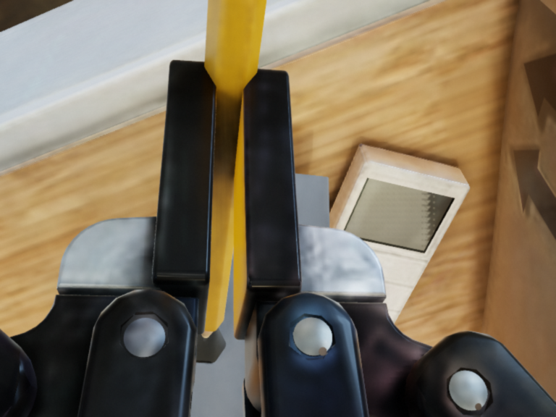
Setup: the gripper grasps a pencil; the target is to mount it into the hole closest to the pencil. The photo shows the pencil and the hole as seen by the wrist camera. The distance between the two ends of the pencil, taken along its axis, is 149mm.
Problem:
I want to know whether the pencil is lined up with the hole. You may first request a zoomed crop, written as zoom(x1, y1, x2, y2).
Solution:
zoom(130, 257, 290, 417)
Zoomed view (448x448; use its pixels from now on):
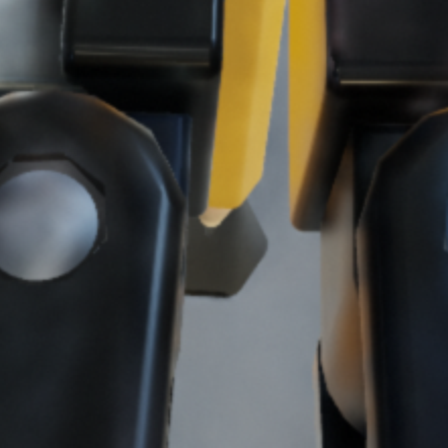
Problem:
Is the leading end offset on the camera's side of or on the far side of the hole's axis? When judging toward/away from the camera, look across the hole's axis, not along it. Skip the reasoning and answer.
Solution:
Camera's side
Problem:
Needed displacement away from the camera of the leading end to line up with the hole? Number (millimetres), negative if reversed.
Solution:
3
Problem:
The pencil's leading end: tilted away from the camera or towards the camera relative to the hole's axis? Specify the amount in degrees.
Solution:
4 degrees towards
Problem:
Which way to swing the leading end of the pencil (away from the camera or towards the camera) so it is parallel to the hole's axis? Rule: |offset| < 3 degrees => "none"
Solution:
Away
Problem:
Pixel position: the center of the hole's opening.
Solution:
(206, 241)
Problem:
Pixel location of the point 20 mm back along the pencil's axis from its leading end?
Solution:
(220, 121)
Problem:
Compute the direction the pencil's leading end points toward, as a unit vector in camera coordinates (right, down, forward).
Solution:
[-0.13, 0.63, 0.77]
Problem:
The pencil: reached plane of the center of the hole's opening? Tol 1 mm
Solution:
No
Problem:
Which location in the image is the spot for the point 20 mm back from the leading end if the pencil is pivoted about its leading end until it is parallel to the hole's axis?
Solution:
(219, 137)
